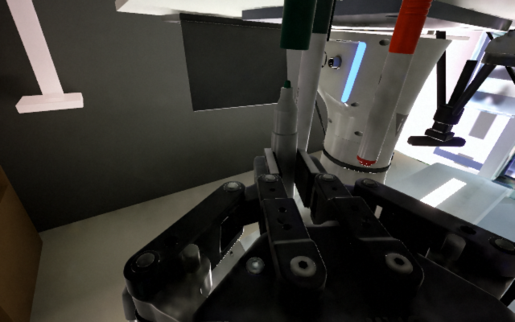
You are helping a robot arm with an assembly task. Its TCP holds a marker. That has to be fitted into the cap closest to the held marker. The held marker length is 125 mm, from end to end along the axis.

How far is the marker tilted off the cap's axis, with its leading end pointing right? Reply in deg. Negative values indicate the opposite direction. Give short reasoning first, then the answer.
Leading end at (287, 80)
50 mm back along its center line: (283, 159)
If it were straight, that would be at (279, 158)
The difference has a component of 4.6 px right
At about 1.52 px/mm, that's 4.6 / 1.52 = 3.0 mm
Its rear end leans asin(3.0 / 50) = 3° that way, so its leading end points left
Final answer: -3
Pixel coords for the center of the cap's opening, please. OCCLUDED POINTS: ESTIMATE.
(294, 48)
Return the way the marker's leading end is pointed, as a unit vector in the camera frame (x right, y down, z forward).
[-0.01, -0.89, -0.46]
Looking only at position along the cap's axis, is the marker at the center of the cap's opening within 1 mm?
No
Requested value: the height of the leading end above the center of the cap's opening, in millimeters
16.0
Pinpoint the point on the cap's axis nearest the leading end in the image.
(290, 79)
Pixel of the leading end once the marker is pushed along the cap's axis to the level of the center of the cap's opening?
(291, 48)
